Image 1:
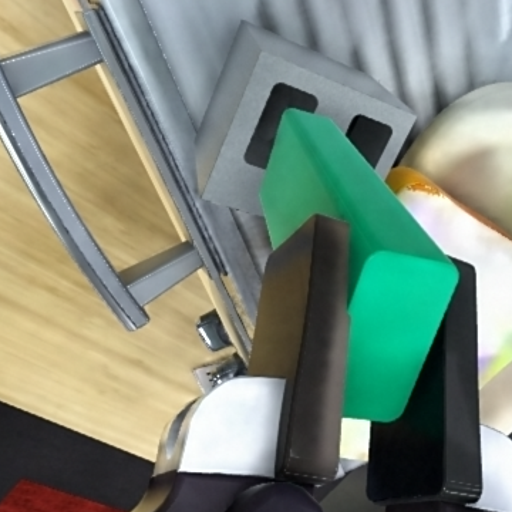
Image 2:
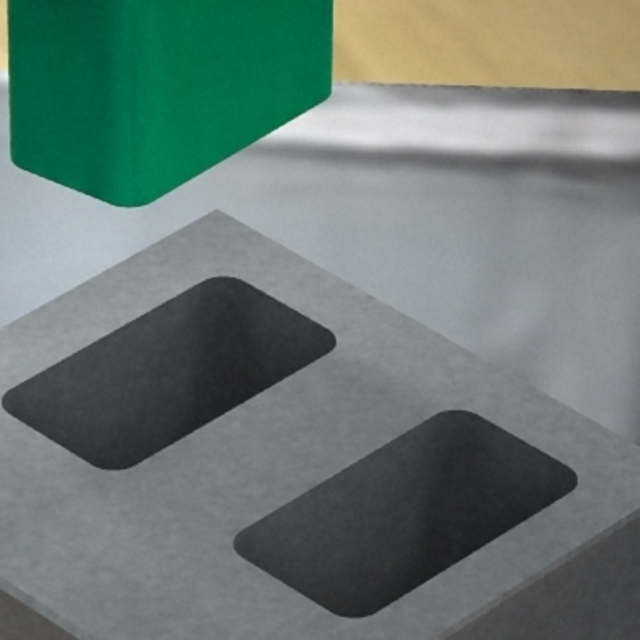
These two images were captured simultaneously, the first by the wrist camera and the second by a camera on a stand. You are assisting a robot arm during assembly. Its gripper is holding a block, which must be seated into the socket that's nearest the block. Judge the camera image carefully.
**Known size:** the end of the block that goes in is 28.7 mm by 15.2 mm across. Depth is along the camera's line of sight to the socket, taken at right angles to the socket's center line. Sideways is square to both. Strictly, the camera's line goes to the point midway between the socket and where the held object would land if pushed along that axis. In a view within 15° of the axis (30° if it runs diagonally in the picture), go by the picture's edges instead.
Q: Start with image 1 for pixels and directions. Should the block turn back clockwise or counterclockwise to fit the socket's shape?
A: clockwise
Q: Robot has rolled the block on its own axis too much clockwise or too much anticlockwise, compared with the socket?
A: anticlockwise
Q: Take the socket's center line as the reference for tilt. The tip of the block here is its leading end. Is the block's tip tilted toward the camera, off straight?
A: No.
